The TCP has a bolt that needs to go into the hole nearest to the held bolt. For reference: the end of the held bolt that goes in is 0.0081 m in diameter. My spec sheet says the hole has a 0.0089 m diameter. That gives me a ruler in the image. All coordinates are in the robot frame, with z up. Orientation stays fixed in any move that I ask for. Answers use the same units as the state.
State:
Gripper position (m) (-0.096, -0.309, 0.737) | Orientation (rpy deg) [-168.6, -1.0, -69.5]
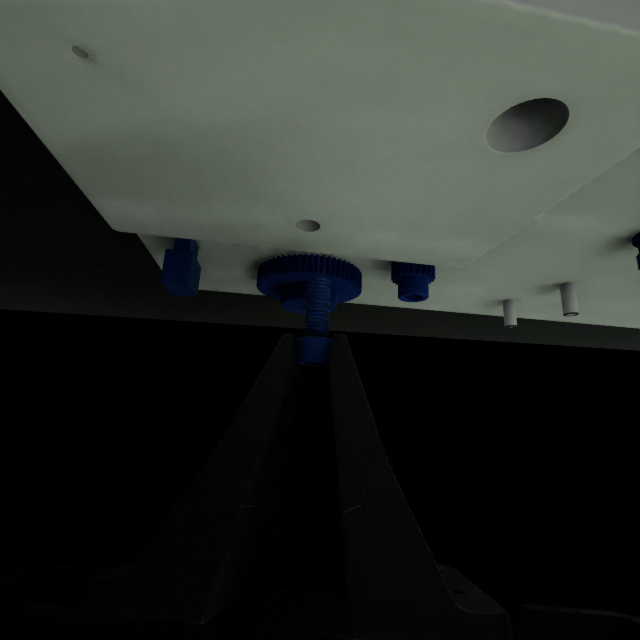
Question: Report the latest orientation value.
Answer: [-168.6, -1.0, -69.5]

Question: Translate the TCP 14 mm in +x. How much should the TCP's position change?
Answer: (0.014, 0.000, 0.000)

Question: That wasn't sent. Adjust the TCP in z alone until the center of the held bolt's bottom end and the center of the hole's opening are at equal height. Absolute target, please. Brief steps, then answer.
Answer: Now at (-0.096, -0.309, 0.737)
Move by (0.000, 0.000, -0.023)
x: -0.096 + 0.000 = -0.096
y: -0.309 + 0.000 = -0.309
z: 0.737 - 0.023 = 0.714
Final answer: (-0.096, -0.309, 0.714)
